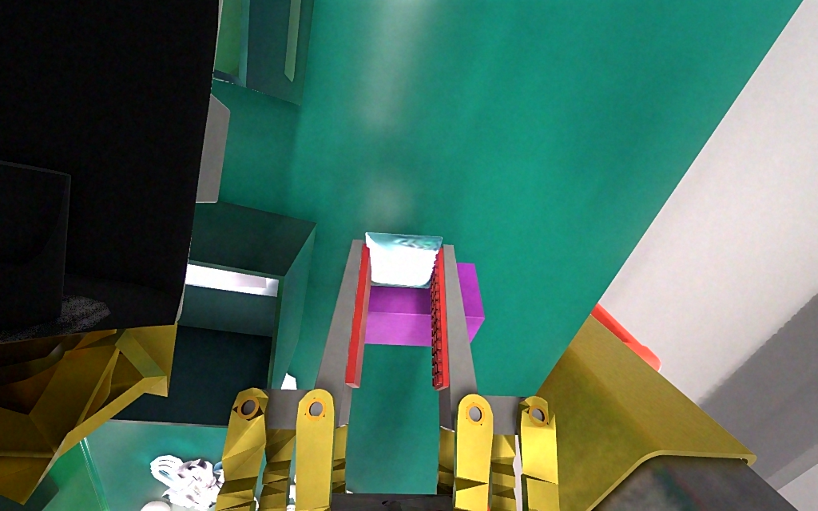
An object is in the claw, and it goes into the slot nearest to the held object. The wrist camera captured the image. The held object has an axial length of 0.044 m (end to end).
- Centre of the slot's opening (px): (400, 282)
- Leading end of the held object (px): (400, 286)
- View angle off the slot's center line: 35.6 degrees
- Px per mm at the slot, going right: 1.8
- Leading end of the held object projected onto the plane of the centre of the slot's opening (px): (399, 288)
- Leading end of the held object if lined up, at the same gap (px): (400, 280)
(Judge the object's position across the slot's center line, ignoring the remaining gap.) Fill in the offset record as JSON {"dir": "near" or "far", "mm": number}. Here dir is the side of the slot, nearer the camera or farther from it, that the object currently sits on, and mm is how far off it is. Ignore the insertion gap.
{"dir": "near", "mm": 4}
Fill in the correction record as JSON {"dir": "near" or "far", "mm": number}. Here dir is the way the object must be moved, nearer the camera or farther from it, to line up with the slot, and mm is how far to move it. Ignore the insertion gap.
{"dir": "far", "mm": 4}
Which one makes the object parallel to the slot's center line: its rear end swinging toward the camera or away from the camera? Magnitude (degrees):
Away, 5.9 degrees
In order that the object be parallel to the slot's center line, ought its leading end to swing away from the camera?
No
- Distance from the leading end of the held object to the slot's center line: 4 mm
